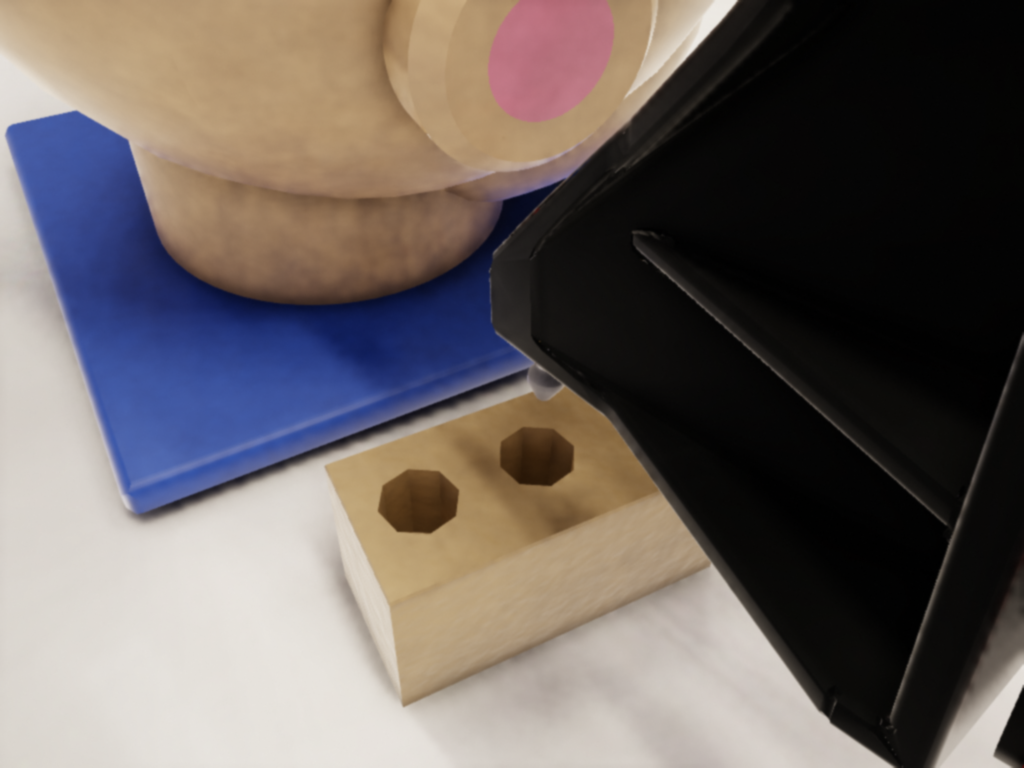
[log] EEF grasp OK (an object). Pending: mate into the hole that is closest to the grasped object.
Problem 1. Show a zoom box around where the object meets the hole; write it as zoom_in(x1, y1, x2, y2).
zoom_in(400, 320, 630, 550)
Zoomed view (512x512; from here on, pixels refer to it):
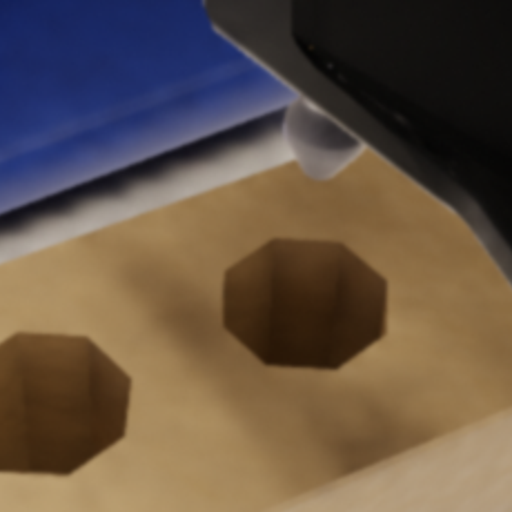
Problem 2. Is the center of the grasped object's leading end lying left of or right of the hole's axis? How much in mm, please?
Right, 0.3 mm
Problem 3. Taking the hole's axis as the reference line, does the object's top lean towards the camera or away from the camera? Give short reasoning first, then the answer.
If it were straight, the object would be seen about 43° from end-on
It's seen about 48° from end-on
Its top leans 48 - 43 = 5° away from the camera, so its lower end points towards the camera
Answer: Away
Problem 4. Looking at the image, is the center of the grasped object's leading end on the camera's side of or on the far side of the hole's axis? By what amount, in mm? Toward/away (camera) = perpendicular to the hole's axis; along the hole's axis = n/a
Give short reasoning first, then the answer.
Lower end at (318, 171), hole at (304, 302)
Gap along the axis ≈ 19.1 mm
Pushed straight in, it lands at (305, 338)
Its miss has a component of 36.1 px towards the camera
Scale that way ≈ 9.89 px/mm
Offset = 36.1 / 9.89 = 3.7 mm
Answer: Camera's side, 3.7 mm
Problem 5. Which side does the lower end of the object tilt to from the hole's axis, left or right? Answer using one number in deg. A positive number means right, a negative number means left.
-5
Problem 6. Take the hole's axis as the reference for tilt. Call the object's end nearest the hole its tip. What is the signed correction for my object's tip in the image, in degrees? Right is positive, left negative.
5°
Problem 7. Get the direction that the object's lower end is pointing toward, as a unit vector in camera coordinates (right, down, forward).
[-0.11, 0.74, 0.66]
